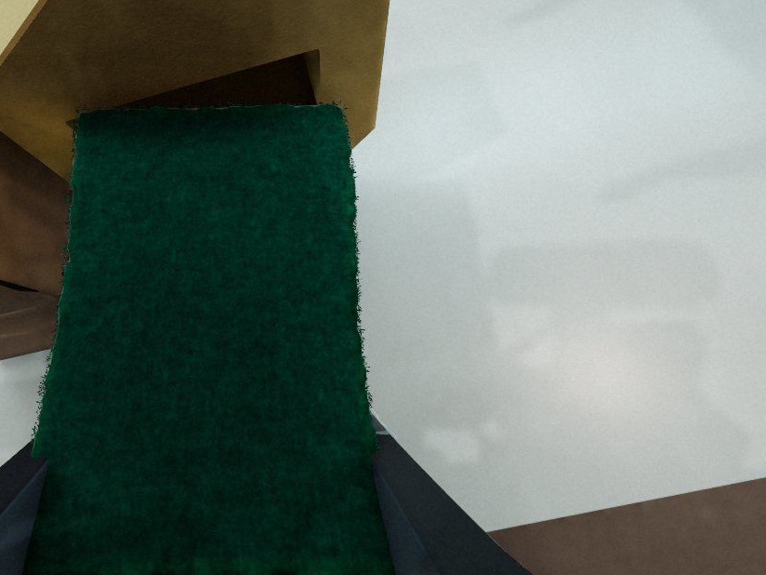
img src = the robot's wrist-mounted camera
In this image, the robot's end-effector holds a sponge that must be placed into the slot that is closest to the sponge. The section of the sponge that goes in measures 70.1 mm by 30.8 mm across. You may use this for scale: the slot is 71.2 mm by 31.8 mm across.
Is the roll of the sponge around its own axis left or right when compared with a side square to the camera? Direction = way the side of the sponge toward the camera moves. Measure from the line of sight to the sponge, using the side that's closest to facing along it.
Left
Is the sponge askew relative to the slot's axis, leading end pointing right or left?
Right
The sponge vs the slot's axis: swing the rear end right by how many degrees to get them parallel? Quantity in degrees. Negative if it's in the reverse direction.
9
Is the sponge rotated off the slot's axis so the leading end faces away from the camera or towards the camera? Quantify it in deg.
1° away
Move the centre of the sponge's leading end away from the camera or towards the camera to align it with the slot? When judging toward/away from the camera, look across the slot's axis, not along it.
Away
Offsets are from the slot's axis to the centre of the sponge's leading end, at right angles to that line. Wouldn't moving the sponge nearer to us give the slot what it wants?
No
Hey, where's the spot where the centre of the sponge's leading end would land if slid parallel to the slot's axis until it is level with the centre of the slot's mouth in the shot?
[211, 111]
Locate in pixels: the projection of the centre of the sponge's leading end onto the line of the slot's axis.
[207, 141]
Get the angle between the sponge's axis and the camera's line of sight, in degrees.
55
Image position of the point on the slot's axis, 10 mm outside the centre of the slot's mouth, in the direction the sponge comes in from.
[208, 148]
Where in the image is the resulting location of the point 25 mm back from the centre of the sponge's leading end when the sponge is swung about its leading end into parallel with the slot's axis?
[229, 213]
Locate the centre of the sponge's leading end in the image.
[215, 134]
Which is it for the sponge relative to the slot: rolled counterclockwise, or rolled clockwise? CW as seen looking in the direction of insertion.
Clockwise
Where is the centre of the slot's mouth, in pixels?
[203, 119]
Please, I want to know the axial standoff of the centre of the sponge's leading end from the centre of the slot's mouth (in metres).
0.0077
